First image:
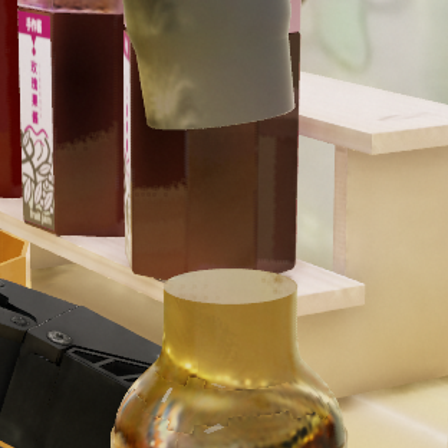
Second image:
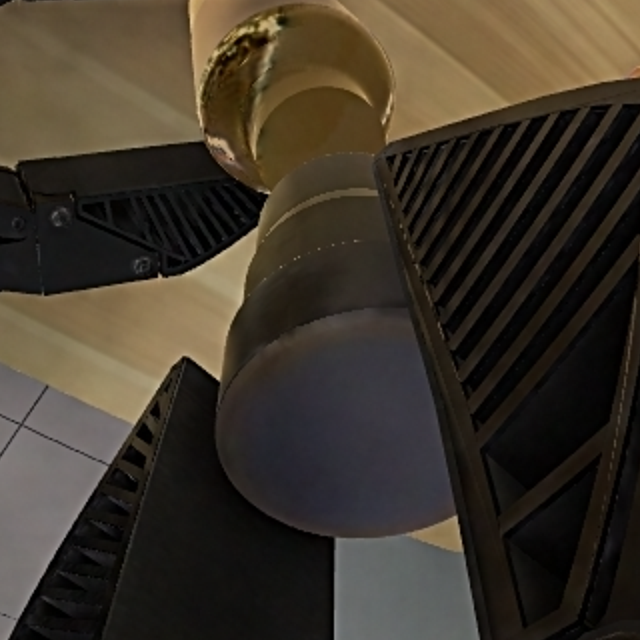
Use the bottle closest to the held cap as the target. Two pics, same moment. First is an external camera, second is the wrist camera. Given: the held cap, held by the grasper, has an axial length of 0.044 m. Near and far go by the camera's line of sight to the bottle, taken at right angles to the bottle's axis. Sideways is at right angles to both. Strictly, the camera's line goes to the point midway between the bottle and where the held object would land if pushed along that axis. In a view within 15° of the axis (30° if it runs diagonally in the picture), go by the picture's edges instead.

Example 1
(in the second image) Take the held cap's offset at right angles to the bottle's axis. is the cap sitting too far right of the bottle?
no
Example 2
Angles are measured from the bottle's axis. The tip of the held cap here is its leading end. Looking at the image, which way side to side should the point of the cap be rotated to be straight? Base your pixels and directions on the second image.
Left
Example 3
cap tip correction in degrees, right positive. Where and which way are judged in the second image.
-7
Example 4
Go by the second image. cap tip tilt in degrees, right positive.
7
